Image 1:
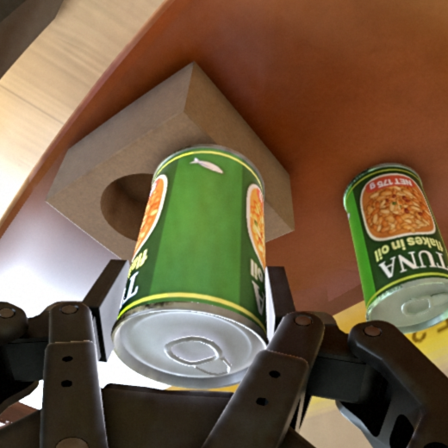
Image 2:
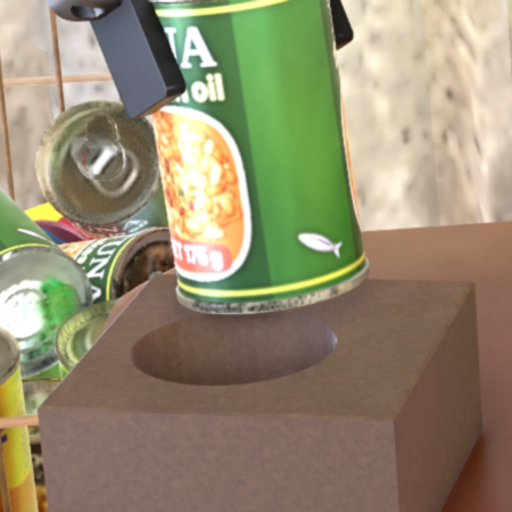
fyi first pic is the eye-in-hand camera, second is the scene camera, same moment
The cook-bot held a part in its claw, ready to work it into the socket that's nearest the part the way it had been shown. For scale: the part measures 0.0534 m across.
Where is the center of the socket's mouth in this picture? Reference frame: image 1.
(151, 212)
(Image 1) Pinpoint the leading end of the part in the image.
(208, 191)
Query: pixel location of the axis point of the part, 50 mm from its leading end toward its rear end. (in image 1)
(198, 270)
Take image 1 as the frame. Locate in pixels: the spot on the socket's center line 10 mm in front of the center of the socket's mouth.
(148, 226)
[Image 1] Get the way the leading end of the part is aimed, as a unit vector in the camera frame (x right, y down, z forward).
[0.04, -0.61, 0.79]
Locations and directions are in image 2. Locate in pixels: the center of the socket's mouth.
(233, 346)
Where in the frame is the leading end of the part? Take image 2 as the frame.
(273, 284)
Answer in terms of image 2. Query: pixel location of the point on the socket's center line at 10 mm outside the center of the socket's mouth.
(230, 311)
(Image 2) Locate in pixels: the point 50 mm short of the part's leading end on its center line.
(247, 108)
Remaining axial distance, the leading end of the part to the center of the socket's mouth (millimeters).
4 mm
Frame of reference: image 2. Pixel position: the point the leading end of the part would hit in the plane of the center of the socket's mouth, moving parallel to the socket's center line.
(274, 298)
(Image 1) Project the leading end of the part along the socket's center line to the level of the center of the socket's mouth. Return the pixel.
(208, 185)
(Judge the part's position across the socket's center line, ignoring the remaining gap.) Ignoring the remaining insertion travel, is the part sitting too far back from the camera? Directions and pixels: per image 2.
Yes.
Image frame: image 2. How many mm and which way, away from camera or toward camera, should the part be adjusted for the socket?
35 mm toward the camera.
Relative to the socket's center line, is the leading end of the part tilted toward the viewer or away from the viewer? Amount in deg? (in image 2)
toward, 4 degrees
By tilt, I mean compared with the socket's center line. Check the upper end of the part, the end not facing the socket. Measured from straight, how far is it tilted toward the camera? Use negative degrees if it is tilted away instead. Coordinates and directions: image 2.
-4°
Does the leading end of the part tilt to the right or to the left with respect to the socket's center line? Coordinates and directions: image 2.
right
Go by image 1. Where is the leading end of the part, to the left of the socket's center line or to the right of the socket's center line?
right
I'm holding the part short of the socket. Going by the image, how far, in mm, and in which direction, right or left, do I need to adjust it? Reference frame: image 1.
26 mm, left
